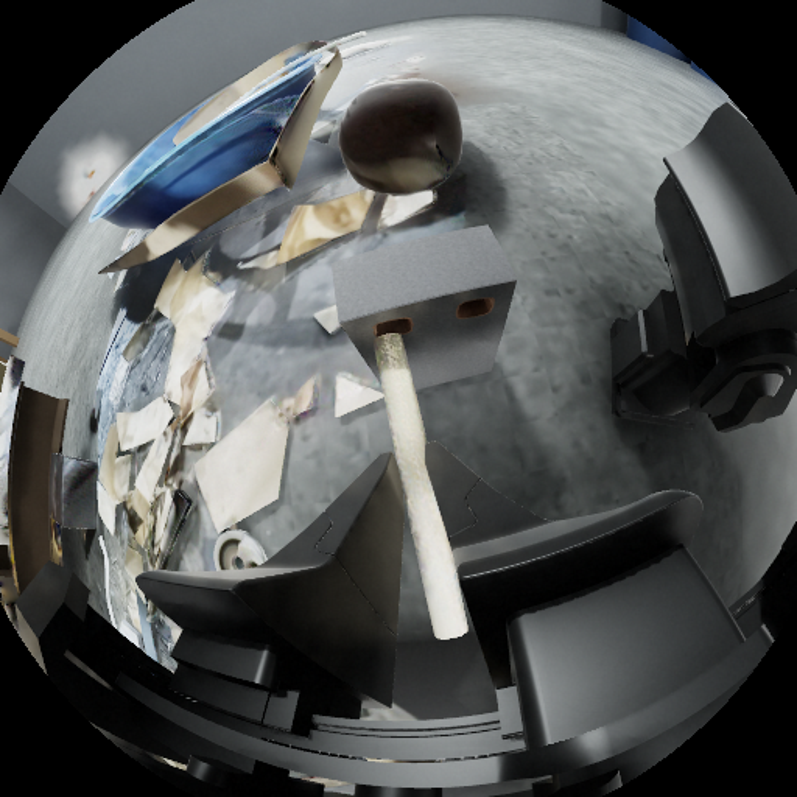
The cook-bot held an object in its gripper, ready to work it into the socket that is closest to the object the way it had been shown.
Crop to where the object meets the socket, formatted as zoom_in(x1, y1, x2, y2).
zoom_in(310, 270, 470, 430)
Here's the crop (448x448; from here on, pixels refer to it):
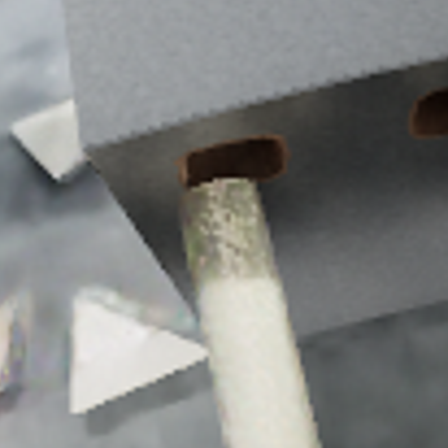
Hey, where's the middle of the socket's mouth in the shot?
(233, 165)
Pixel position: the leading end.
(216, 193)
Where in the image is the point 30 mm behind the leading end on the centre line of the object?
(261, 396)
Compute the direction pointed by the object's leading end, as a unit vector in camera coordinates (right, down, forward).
[-0.20, -0.92, 0.33]
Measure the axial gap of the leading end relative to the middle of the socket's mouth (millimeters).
1 mm
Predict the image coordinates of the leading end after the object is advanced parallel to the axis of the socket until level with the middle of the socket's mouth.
(214, 185)
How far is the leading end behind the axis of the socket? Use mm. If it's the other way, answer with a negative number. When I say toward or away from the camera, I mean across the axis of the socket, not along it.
+4
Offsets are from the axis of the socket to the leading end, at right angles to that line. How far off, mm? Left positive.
3 mm
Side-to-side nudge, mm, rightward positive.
3 mm
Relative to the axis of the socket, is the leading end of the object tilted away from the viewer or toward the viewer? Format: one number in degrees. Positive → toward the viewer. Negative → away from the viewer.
-1
